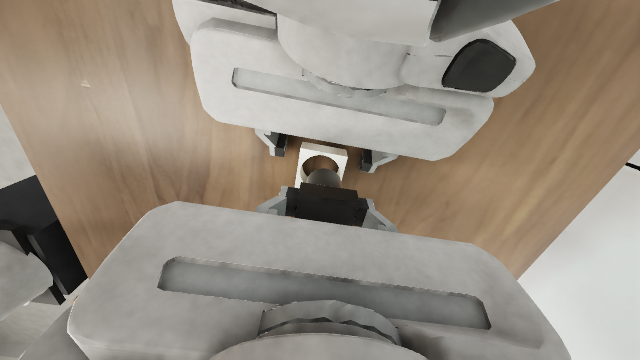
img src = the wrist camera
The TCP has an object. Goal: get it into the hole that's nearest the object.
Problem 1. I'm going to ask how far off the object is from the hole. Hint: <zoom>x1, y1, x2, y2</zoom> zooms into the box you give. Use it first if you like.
<zoom>270, 150, 370, 250</zoom>
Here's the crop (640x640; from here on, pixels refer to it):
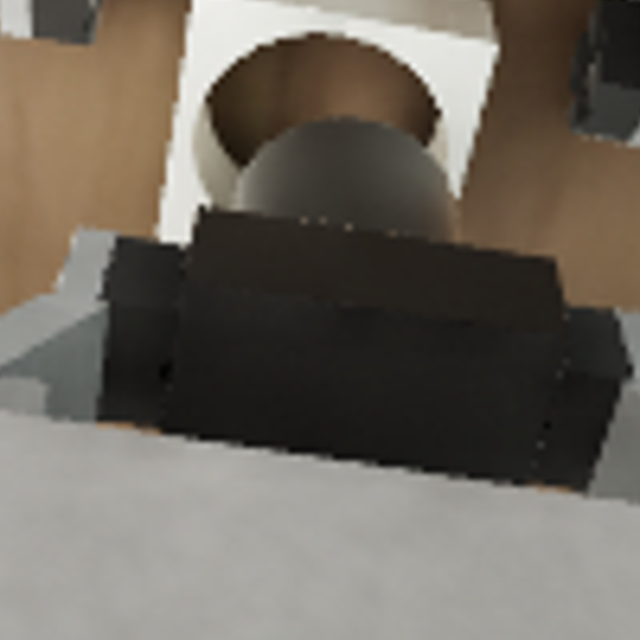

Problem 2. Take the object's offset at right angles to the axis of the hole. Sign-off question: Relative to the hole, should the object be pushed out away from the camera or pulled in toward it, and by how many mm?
In toward the camera, 9.5 mm

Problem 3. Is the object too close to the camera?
No.

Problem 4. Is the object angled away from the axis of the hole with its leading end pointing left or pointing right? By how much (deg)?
left, 0.1°

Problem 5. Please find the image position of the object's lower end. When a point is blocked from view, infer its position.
(345, 213)

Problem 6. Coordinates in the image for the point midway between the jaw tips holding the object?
(357, 308)

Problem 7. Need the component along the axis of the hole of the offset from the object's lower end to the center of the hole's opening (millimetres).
3.3 mm

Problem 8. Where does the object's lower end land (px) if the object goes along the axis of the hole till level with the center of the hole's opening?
(345, 203)

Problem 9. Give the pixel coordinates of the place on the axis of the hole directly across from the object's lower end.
(319, 160)

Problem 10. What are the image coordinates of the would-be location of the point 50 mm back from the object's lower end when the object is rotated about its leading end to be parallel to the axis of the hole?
(339, 403)
